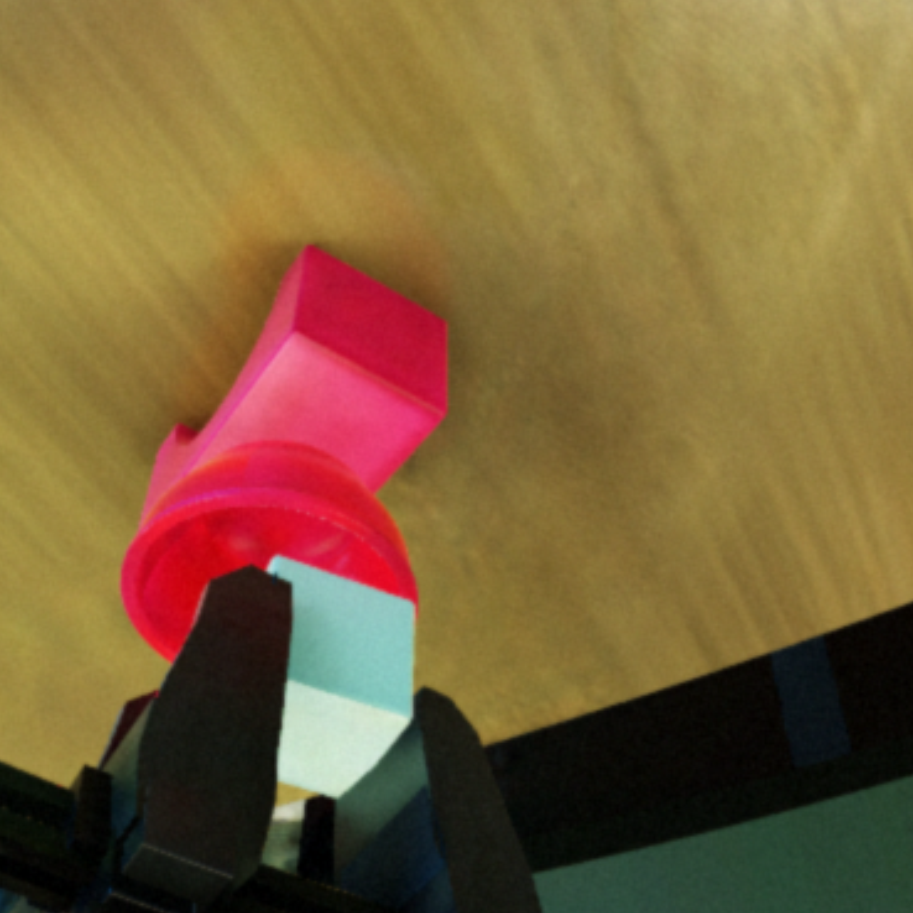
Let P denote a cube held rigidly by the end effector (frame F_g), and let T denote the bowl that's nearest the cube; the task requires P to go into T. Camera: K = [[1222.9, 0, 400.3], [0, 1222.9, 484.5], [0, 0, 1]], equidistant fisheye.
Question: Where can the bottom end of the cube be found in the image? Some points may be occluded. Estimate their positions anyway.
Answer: (316, 622)
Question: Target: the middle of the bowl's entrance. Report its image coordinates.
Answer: (267, 605)
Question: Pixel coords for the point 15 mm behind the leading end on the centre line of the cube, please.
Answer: (309, 697)
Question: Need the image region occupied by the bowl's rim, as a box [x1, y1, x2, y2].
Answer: [135, 507, 402, 688]
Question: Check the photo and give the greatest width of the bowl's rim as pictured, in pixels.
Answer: 269
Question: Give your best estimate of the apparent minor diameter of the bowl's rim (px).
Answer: 178
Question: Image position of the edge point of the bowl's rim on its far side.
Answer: (260, 687)
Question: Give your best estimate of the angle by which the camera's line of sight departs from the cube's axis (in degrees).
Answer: 48
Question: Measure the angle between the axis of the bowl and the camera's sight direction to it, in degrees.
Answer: 48
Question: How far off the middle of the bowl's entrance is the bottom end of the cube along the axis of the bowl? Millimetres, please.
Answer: 3 mm
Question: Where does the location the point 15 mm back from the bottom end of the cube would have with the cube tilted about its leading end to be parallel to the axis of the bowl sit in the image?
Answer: (309, 699)
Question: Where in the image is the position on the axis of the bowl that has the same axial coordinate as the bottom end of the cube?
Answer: (265, 617)
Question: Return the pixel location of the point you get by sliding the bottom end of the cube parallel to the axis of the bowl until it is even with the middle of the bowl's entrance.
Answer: (318, 610)
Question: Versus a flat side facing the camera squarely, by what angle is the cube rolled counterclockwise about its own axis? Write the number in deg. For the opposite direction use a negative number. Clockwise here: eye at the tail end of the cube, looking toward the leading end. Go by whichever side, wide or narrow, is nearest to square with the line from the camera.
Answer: -19
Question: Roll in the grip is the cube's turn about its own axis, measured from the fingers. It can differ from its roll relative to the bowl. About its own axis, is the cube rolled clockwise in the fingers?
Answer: No
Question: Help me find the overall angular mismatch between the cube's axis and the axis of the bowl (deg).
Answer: 1
